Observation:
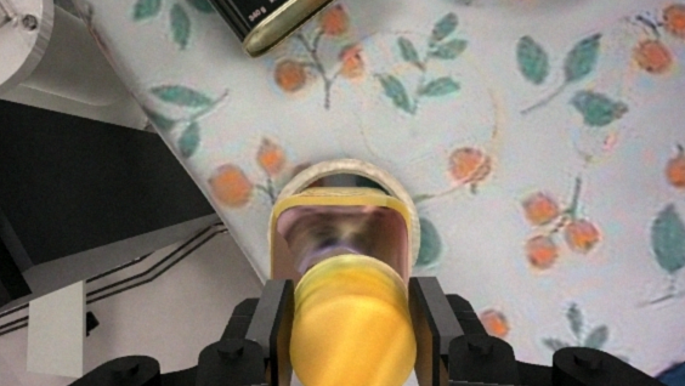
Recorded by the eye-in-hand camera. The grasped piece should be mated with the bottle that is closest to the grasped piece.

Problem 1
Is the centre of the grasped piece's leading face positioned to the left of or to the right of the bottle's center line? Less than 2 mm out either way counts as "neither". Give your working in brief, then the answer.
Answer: Leading end at (351, 307), bottle at (338, 300)
Gap along the axis ≈ 9.2 mm
Pushed straight on, it lands at (351, 300)
Its miss has a component of 12.1 px to the right
Scale that way ≈ 3.43 px/mm
Offset = 12.1 / 3.43 = 3.5 mm
So: Right
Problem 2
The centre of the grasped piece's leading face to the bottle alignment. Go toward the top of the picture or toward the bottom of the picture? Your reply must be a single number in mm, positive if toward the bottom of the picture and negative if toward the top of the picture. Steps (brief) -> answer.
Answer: Leading end at (351, 307), bottle at (338, 300)
Gap along the axis ≈ 9.2 mm
Pushed straight on, it lands at (351, 300)
Its miss has a component of 0.2 px toward the bottom of the picture
Scale that way ≈ 3.44 px/mm
Offset = 0.2 / 3.44 = 0.1 mm
So: -0.1
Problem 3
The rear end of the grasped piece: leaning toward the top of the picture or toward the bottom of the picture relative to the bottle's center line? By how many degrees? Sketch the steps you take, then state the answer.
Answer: Leading end at (351, 307)
20 mm back along its center line: (353, 350)
If it were straight, that would be at (352, 327)
The difference has a component of 24.4 px toward the bottom of the picture
At about 4.16 px/mm, that's 24.4 / 4.16 = 5.9 mm
Its rear end leans asin(5.9 / 20) = 17° that way, so its leading end points toward the top of the picture
So: Down, 17 degrees
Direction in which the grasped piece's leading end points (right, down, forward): [0.00, -0.28, 0.96]
